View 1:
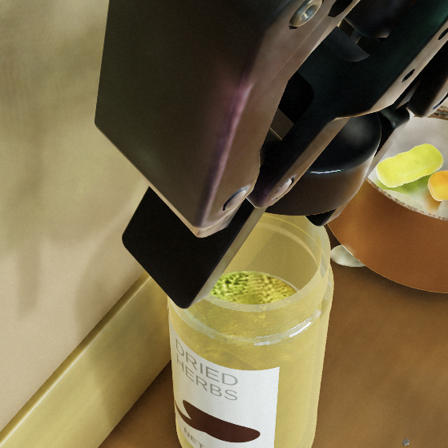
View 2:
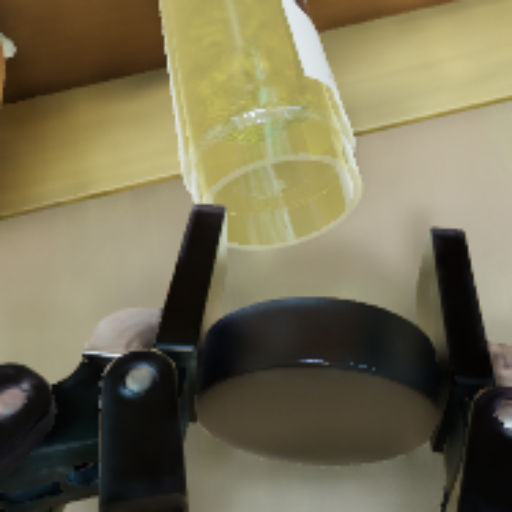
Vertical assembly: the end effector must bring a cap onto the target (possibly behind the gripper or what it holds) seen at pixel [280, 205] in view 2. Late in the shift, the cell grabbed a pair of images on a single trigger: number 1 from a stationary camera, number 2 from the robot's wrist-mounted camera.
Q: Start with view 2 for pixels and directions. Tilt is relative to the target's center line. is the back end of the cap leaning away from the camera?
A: no

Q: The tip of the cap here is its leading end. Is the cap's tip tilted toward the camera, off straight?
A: No.

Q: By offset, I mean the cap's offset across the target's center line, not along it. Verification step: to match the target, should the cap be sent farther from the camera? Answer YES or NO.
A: YES

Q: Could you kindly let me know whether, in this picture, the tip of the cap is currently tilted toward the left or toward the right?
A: The tip is tilted toward the right.
